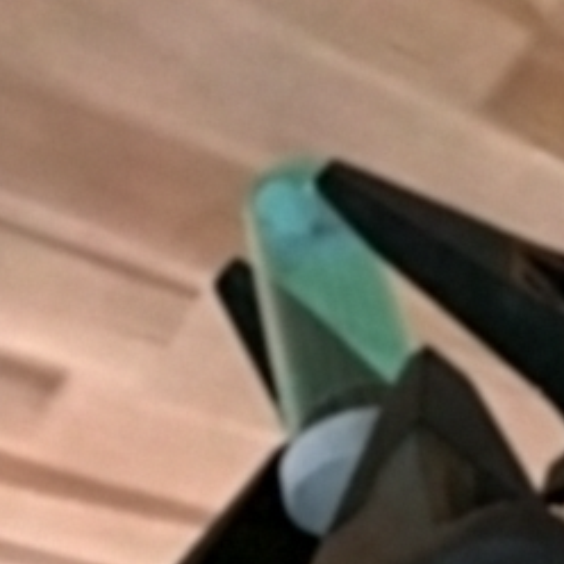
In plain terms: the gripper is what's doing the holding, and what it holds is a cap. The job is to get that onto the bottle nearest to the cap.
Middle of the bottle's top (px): (366, 434)
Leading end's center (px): (369, 458)
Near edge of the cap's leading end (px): (354, 409)
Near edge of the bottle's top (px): (352, 382)
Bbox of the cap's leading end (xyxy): [281, 405, 455, 505]
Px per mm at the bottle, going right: 6.7
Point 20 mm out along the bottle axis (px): (393, 538)
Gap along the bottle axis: 2.5 mm
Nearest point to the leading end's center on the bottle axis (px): (369, 447)
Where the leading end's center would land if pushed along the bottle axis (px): (365, 446)
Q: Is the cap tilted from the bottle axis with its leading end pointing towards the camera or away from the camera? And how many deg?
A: Towards, 8 degrees
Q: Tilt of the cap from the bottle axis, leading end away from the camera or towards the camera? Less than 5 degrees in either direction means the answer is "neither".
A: Towards
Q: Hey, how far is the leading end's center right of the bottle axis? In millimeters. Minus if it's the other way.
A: -0.5
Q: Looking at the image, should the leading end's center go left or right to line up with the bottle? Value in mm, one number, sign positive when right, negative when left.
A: 0.5
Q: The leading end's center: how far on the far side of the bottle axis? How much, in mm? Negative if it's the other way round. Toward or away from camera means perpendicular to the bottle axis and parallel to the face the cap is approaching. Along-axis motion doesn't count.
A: 2.5
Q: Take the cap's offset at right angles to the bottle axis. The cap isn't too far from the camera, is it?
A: Yes, it is.
